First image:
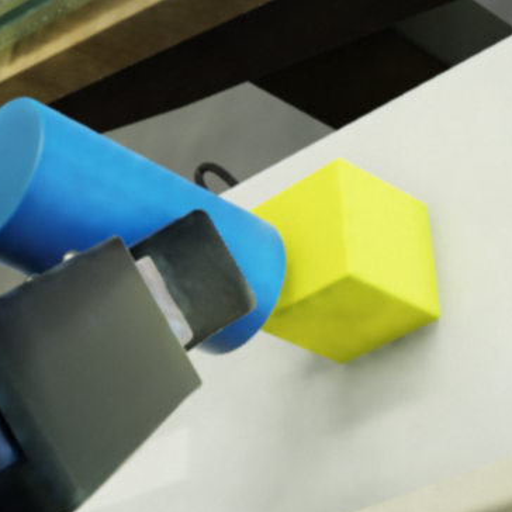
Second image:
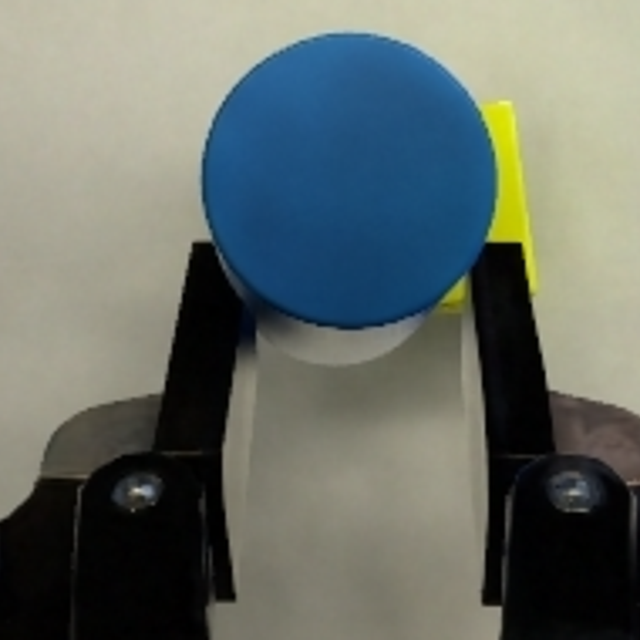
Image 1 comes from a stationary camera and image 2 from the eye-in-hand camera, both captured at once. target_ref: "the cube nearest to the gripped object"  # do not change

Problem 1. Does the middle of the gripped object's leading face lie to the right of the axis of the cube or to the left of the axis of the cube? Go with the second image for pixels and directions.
left
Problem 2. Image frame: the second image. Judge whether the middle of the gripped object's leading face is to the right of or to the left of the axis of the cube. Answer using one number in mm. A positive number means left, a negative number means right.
13.5
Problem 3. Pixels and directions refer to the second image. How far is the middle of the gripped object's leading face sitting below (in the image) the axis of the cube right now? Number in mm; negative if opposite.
7.1
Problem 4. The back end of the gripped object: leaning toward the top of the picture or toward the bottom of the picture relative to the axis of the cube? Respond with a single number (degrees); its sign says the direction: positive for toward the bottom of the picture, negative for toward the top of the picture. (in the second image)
-1
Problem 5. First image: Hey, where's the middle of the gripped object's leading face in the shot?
[235, 287]
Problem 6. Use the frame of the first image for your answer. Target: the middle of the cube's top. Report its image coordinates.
[293, 241]
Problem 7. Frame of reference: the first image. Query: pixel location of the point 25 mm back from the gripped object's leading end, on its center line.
[143, 243]
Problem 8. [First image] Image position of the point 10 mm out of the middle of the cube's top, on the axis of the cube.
[258, 224]
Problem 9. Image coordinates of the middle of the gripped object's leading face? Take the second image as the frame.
[335, 253]
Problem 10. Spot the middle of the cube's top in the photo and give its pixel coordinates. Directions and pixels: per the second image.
[429, 205]
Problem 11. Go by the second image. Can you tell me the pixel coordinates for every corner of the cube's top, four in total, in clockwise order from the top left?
[320, 117], [513, 99], [540, 296], [340, 317]
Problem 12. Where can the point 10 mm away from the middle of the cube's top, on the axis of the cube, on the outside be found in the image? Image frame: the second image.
[436, 196]
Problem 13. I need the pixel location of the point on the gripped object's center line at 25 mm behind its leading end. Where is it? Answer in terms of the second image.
[342, 228]
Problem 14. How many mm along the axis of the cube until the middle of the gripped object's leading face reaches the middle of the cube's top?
3.0 mm
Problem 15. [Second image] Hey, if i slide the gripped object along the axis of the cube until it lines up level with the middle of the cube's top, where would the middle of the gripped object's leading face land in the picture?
[334, 255]
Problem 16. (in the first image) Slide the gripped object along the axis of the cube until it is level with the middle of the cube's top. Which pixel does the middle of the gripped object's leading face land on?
[245, 291]
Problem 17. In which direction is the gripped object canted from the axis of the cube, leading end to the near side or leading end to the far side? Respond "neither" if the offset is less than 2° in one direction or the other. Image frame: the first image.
neither
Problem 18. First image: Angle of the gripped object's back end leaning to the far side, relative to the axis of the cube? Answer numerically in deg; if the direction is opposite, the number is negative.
1
